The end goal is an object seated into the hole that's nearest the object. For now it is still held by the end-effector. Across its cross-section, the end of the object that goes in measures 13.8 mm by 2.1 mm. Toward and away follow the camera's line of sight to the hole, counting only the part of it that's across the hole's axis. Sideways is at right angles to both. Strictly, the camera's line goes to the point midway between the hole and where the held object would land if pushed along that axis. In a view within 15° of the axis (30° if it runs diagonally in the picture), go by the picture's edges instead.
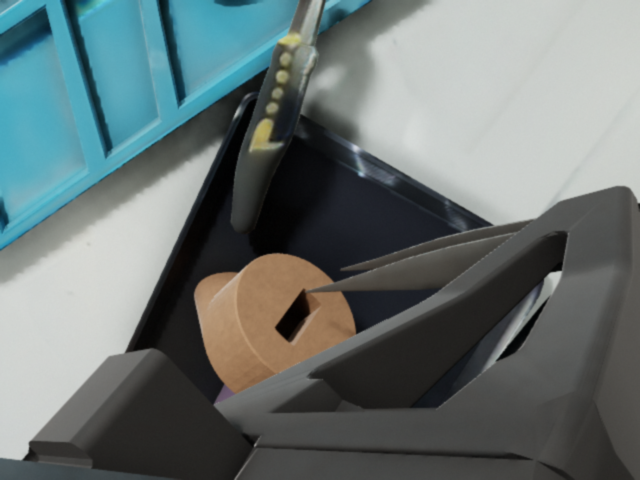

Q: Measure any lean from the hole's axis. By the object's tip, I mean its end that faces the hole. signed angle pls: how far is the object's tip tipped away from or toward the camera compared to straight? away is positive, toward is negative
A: +15°

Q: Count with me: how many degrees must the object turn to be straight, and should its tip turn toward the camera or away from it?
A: 15 degrees, toward the camera.

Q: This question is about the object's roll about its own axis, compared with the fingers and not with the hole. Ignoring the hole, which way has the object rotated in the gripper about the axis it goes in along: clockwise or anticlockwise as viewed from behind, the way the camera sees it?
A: clockwise

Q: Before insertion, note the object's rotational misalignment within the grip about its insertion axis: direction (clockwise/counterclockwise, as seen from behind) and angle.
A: Clockwise, 16°

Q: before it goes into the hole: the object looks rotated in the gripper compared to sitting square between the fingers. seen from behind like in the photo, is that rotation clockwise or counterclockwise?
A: clockwise

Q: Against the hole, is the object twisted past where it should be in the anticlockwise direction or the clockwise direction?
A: clockwise

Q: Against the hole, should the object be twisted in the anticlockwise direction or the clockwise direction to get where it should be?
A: anticlockwise

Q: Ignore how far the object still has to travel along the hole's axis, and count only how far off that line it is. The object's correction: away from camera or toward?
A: Toward the camera.

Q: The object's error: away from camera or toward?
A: Away from the camera.

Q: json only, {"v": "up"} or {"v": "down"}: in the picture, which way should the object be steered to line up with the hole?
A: {"v": "down"}

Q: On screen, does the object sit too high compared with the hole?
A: Yes

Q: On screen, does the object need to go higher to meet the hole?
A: No

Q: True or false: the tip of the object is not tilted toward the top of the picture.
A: False
